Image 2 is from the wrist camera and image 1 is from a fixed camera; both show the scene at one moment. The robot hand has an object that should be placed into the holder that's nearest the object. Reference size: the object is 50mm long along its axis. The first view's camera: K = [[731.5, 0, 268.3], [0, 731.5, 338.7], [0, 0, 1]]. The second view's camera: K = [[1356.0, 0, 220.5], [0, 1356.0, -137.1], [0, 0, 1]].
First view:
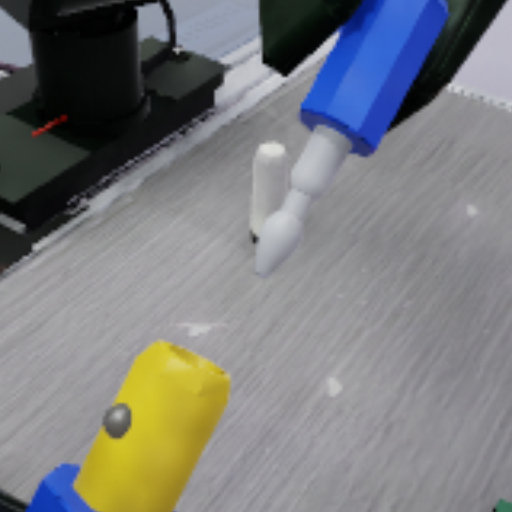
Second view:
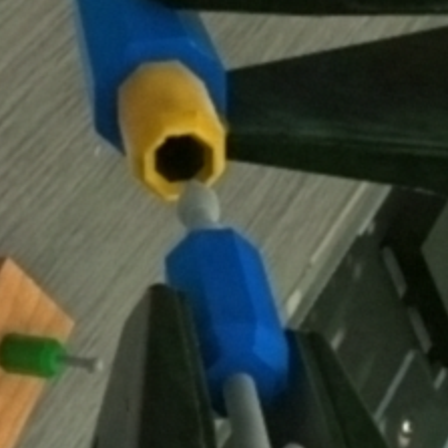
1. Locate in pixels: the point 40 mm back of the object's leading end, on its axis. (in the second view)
x=247, y=424
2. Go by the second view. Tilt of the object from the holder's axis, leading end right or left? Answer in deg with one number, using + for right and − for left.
+1
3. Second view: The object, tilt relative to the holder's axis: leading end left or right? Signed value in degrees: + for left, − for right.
-1
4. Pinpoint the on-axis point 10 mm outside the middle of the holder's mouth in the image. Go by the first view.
x=235, y=279
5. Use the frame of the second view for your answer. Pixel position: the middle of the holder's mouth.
x=181, y=163
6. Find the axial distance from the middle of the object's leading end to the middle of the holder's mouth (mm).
11.4 mm
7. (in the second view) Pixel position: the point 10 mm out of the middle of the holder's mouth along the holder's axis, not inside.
x=192, y=205
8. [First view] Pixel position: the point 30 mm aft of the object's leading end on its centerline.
x=393, y=26
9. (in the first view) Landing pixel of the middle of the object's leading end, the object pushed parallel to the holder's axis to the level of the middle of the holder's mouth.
x=210, y=370
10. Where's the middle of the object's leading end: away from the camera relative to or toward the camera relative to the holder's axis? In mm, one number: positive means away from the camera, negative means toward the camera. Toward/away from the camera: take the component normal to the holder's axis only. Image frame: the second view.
-3.0
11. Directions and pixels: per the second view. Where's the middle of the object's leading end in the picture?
x=192, y=186
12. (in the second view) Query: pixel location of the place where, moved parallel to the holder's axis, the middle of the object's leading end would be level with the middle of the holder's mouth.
x=180, y=138
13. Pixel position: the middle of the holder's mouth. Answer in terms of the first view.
x=193, y=359
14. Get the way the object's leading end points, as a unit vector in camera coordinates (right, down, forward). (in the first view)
[-0.47, 0.88, 0.02]
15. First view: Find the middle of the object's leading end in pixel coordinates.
x=259, y=276
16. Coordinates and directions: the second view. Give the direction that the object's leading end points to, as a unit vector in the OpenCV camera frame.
[-0.13, -0.24, 0.96]
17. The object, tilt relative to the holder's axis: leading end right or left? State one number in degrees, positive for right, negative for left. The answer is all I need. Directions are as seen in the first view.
-1
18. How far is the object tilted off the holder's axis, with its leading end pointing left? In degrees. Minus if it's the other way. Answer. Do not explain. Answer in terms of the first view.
+1
